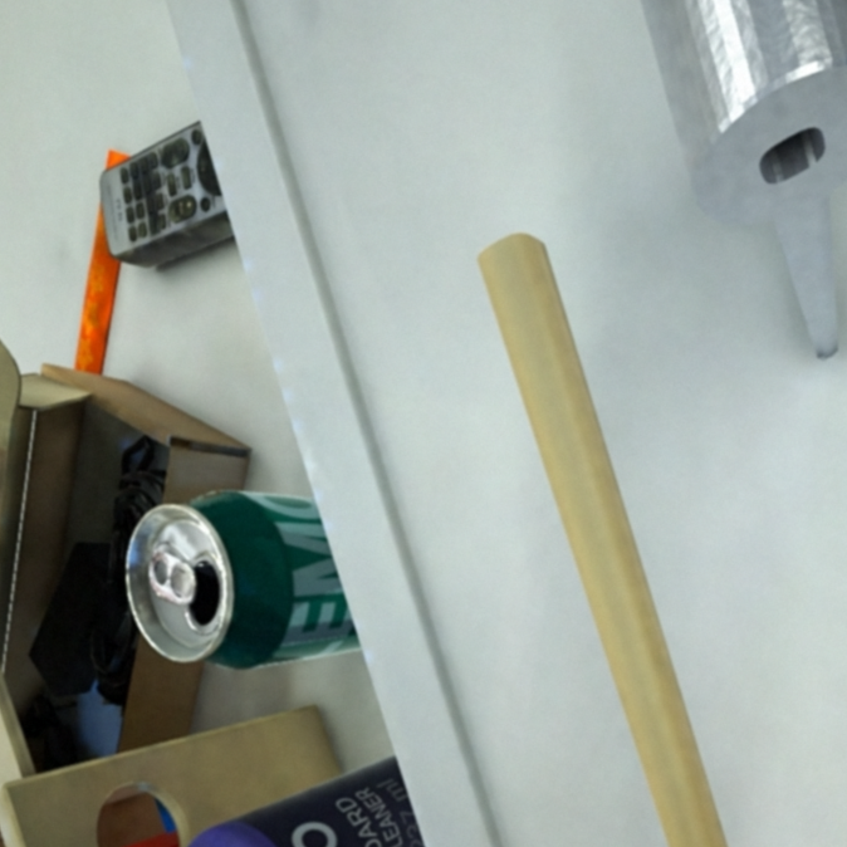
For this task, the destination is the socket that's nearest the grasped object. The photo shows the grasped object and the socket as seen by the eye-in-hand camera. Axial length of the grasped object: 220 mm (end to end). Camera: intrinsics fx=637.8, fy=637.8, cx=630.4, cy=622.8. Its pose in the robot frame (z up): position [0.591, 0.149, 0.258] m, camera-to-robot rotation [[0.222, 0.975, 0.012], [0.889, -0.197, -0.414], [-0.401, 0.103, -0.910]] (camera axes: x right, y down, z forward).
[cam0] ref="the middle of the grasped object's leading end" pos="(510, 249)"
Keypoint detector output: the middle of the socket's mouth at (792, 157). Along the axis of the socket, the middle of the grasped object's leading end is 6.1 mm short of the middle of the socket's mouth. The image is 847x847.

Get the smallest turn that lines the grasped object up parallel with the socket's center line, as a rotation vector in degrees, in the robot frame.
[0, -9, 2]
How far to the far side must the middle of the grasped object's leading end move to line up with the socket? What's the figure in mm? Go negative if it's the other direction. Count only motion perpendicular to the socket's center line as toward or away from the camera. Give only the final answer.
13.1
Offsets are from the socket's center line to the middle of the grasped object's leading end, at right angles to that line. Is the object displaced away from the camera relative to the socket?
No
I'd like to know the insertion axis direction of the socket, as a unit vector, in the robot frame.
[-1.00, -0.04, 0.00]
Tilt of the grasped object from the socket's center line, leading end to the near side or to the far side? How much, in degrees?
Near side, 9°
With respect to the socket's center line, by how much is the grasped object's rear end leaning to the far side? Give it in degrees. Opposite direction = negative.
9
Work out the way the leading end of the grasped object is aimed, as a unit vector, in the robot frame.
[-0.99, -0.02, 0.16]
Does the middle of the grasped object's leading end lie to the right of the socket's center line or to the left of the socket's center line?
Left
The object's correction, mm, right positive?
25.3 mm
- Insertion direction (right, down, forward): [-0.26, -0.97, 0.01]
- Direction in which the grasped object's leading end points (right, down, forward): [-0.30, -0.94, -0.15]
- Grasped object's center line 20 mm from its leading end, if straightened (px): (573, 485)
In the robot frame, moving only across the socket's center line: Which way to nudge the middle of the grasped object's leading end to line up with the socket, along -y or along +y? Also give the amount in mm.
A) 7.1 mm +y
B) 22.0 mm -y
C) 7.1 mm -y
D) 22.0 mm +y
D
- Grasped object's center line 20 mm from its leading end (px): (585, 487)
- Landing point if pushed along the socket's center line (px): (491, 178)
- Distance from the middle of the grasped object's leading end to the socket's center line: 28.5 mm
